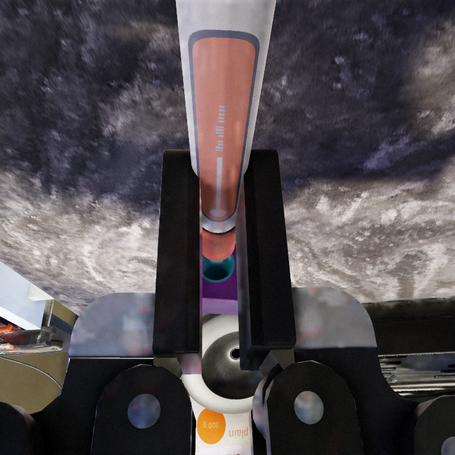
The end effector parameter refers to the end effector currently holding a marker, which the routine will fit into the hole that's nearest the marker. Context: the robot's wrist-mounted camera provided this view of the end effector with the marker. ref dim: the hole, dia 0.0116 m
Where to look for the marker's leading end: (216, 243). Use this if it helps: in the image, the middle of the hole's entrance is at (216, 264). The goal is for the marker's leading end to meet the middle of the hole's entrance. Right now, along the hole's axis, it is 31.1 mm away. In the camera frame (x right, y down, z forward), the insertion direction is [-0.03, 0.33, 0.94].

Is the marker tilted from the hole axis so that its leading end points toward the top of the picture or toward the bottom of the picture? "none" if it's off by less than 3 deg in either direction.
none
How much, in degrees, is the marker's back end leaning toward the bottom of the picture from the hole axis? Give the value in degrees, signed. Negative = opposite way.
-1
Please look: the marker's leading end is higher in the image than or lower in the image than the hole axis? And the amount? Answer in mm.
lower, 2.0 mm
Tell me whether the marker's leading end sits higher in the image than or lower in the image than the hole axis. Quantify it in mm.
lower, 2.0 mm
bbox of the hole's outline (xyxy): [199, 248, 232, 280]
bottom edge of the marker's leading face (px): (216, 261)
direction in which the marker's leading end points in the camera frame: [-0.03, 0.34, 0.94]
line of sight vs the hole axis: 14 deg
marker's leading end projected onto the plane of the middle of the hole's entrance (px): (216, 269)
